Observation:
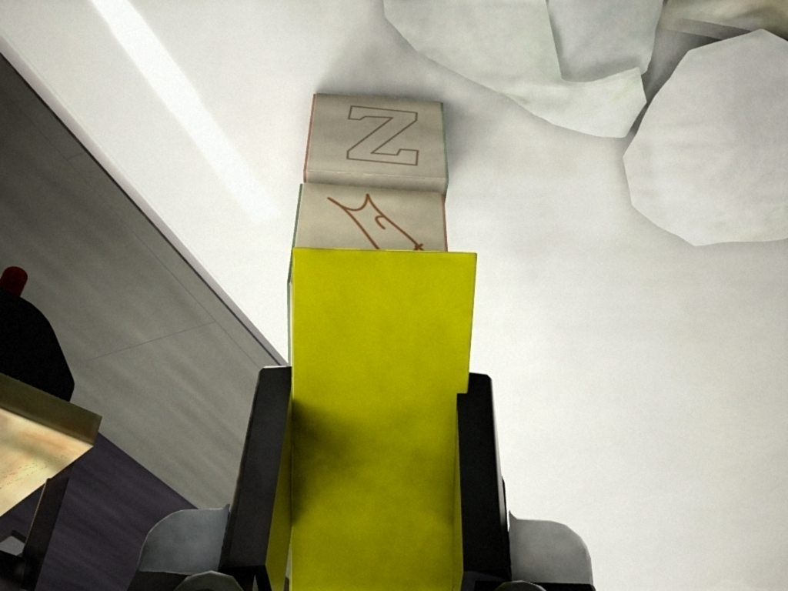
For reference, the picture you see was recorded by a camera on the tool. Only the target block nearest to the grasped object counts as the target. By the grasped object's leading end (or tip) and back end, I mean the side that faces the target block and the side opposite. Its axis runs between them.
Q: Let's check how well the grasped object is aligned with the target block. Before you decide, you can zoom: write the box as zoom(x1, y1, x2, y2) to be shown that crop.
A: zoom(210, 210, 580, 580)
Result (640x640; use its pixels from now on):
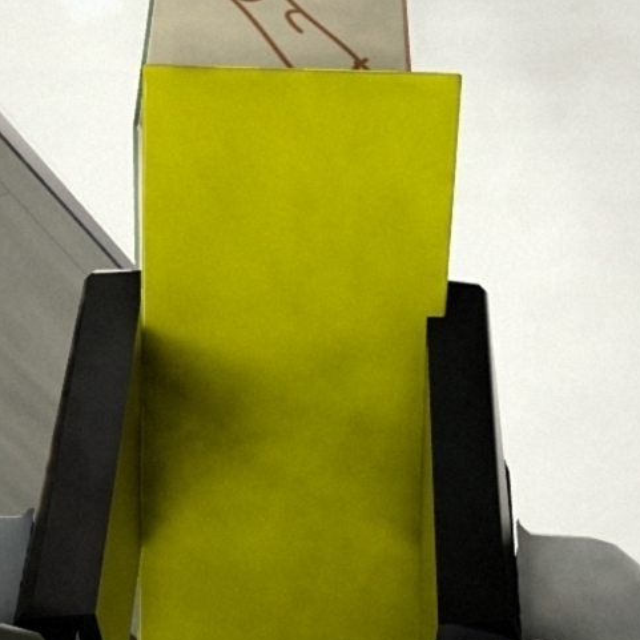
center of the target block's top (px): (266, 223)
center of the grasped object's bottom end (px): (294, 301)
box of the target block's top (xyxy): [129, 125, 419, 306]
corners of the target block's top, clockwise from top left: (129, 125), (419, 143), (383, 306), (132, 293)
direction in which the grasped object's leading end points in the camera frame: [0.01, -0.61, 0.79]

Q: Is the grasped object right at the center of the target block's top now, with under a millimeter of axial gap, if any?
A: no
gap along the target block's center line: 13 mm
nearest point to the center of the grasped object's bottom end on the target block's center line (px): (263, 313)
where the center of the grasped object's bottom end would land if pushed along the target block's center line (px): (295, 211)

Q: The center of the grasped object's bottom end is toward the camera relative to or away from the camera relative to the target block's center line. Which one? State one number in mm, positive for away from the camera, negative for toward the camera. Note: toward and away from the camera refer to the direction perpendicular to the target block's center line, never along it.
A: -2

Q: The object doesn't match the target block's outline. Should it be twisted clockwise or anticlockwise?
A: clockwise

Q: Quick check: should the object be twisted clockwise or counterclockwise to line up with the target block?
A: clockwise

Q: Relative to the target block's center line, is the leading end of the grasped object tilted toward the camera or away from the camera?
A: away

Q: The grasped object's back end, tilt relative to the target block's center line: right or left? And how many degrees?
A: 0.9° left

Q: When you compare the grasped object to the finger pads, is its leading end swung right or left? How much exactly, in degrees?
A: 1.3° left

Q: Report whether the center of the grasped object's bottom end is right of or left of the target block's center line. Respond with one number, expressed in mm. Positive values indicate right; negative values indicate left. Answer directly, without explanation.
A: 3
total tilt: 9.8°
